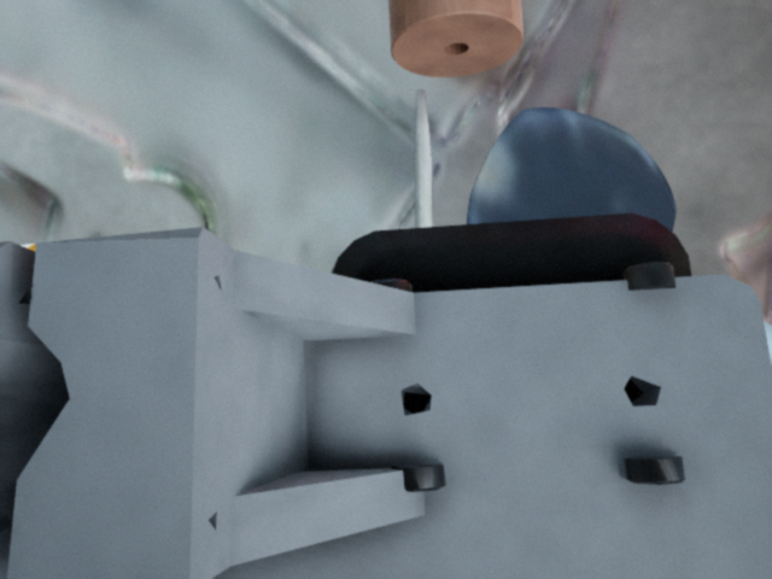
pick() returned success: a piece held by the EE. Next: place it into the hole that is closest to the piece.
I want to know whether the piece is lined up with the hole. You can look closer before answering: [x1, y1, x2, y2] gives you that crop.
[300, 0, 490, 190]
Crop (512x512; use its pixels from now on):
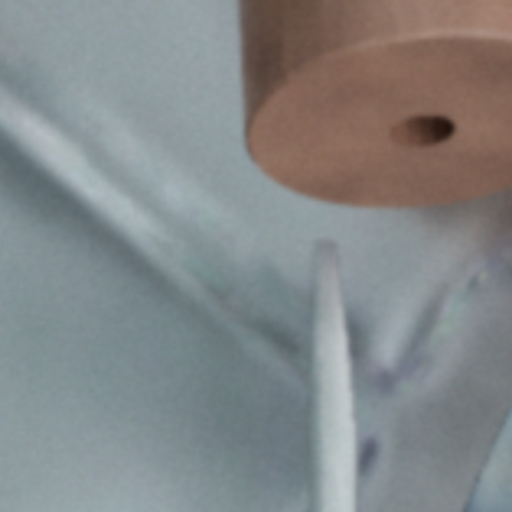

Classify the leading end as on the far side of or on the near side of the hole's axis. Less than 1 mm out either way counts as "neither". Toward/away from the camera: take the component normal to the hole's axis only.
Far side

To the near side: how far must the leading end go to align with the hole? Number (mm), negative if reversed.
+7.8

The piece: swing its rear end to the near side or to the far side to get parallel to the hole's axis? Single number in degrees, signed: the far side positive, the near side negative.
+4

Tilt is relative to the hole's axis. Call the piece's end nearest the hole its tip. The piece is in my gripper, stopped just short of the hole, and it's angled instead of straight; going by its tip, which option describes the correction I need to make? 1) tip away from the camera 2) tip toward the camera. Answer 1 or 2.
2

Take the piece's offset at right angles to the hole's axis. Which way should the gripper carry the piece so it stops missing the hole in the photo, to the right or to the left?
It should carry it to the right.

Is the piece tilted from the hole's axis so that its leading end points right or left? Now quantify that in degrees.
Right, 1 degree

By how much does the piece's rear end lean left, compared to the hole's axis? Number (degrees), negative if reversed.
+1
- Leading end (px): [324, 244]
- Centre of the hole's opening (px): [422, 131]
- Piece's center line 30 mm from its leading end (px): [331, 481]
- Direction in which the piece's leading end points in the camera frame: [-0.02, -0.99, 0.16]
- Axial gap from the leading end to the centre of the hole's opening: 9.1 mm
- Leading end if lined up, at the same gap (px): [426, 207]
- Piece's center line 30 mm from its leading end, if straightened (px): [337, 487]
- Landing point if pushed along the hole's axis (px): [320, 172]
